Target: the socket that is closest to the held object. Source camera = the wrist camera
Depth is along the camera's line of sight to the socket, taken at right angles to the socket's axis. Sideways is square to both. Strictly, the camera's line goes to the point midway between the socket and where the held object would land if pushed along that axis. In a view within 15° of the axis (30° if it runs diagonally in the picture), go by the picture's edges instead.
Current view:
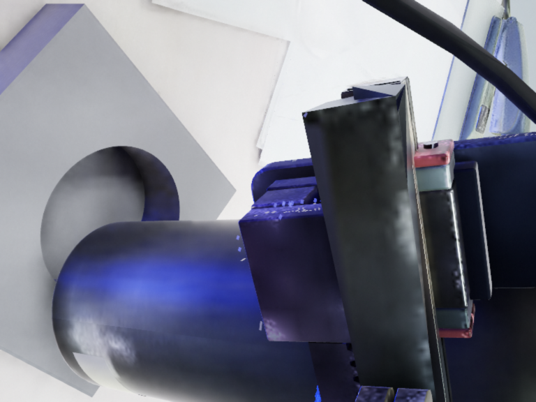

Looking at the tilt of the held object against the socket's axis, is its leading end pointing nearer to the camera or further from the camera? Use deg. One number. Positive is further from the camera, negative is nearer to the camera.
0

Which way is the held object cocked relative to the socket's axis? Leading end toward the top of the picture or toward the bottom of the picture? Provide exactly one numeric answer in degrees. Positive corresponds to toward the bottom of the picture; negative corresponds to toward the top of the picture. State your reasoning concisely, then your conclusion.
Leading end at x=117, y=302
50 mm back along its center line: x=203, y=310
If it were straight, that would be at x=189, y=345
The difference has a component of 37.5 px toward the top of the picture
At about 2.62 px/mm, that's 37.5 / 2.62 = 14.3 mm
Its tail end leans asin(14.3 / 50) = 17° that way, so its leading end points toward the bottom of the picture
Final answer: 17

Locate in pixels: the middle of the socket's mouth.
x=116, y=224

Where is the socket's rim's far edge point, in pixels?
x=167, y=254

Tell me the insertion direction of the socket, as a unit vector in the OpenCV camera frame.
[-0.73, -0.22, 0.65]

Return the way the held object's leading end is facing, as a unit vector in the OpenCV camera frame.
[-0.82, 0.03, 0.56]

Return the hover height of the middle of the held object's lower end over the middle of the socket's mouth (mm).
18.8

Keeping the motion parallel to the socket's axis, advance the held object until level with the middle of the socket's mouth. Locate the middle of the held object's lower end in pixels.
x=95, y=288

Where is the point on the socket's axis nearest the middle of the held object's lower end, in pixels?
x=140, y=235
